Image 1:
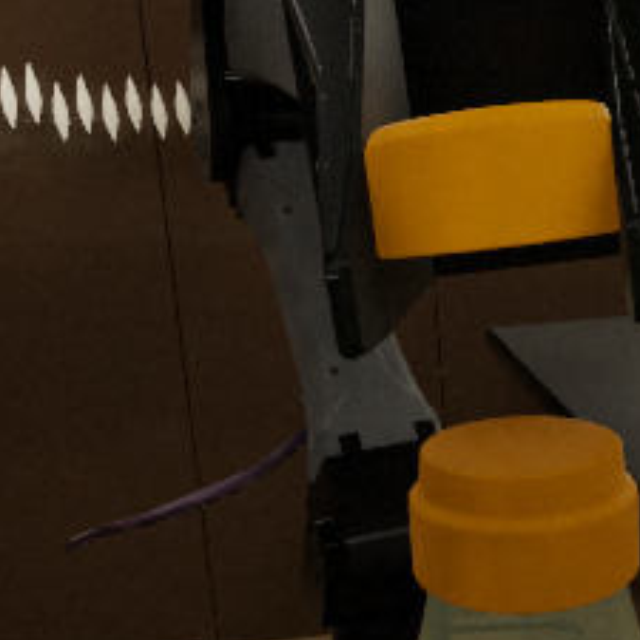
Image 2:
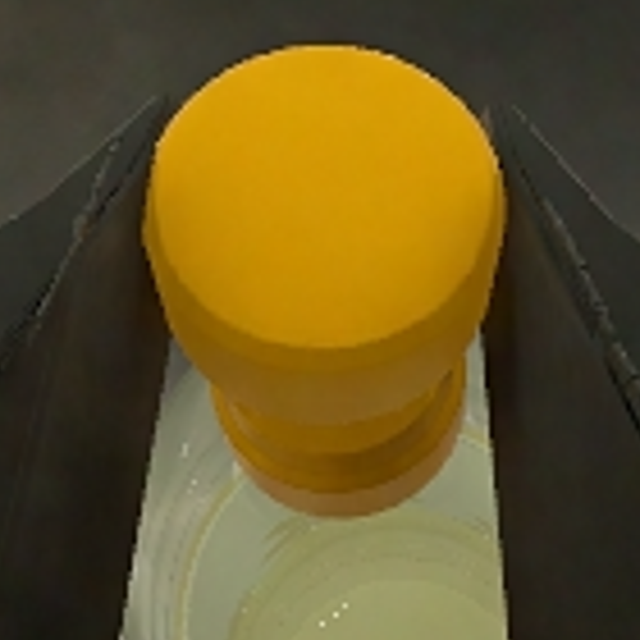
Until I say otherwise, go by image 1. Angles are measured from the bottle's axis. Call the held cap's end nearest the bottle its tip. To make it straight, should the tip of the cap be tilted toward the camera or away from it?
The tip should be tilted 3° away from the camera.
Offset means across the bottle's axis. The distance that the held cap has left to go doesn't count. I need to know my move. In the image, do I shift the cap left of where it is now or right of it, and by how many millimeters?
Right of it, 0.9 mm
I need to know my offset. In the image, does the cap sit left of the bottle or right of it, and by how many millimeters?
Left of it, 0.9 mm
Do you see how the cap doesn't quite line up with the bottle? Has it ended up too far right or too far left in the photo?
It's ended up too far left.
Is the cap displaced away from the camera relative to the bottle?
Yes
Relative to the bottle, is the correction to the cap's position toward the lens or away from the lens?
Toward the lens
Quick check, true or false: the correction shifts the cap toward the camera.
True
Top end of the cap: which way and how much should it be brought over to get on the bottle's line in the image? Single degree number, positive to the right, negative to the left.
3°
